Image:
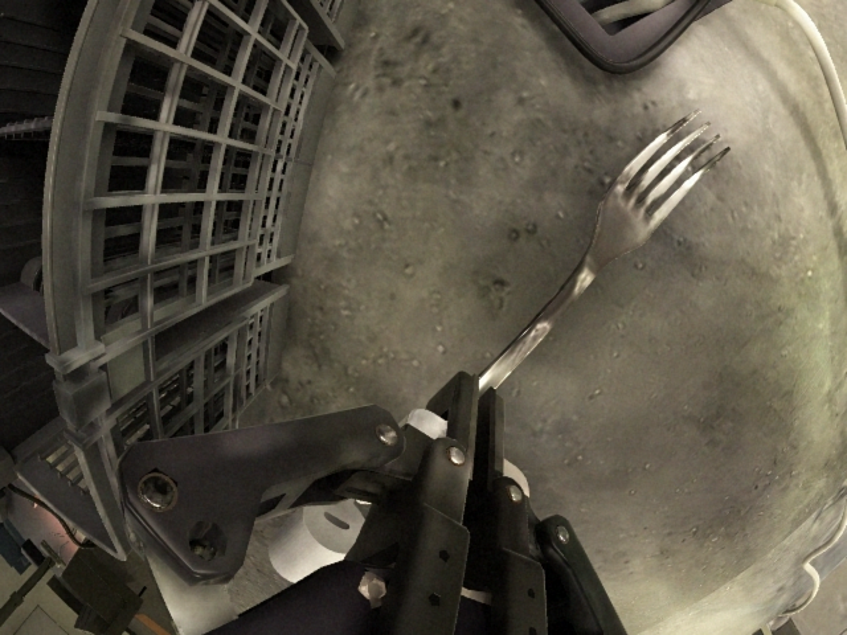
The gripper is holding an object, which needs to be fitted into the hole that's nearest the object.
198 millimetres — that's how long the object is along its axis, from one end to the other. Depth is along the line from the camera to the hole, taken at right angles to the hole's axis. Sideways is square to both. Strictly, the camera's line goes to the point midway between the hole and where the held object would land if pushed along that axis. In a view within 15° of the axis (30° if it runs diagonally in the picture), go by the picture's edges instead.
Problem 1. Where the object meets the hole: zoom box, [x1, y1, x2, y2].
[280, 460, 420, 600]
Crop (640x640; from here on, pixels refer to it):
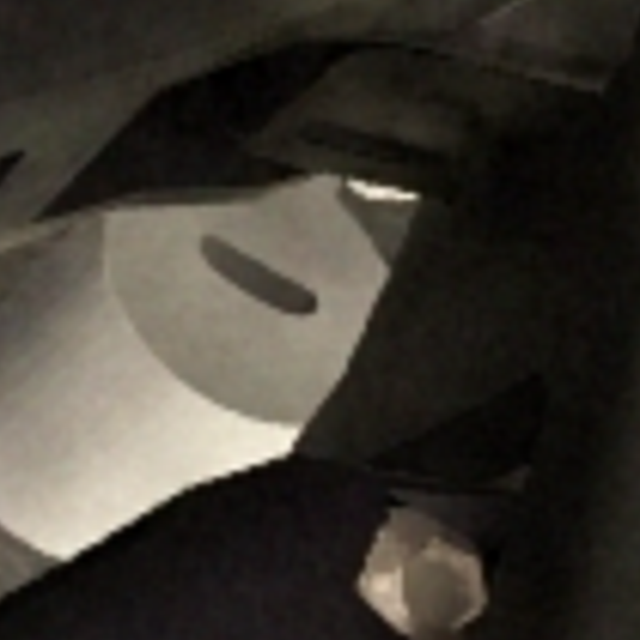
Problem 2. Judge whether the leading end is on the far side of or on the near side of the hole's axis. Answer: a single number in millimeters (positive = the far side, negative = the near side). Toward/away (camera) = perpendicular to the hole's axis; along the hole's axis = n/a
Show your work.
Leading end at (360, 186), hole at (257, 279)
Gap along the axis ≈ 17.2 mm
Pushed straight in, it lands at (275, 263)
Its miss has a component of 24.5 px to the far side
Scale that way ≈ 6.89 px/mm
Offset = 24.5 / 6.89 = 3.6 mm
So: 3.6
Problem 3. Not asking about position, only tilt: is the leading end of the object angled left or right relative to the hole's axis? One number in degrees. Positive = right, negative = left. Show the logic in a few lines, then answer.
Leading end at (360, 186)
10 mm back along its center line: (415, 137)
If it were straight, that would be at (414, 136)
The difference has a component of 1.8 px right
At about 10.48 px/mm, that's 1.8 / 10.48 = 0.2 mm
Its back end leans asin(0.2 / 10) = 1° that way, so its leading end points left
So: -1
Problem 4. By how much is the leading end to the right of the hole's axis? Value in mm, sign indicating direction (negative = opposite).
0.1
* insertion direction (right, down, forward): [-0.60, 0.75, 0.27]
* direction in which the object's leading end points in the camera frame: [-0.62, 0.74, 0.28]
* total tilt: 1°
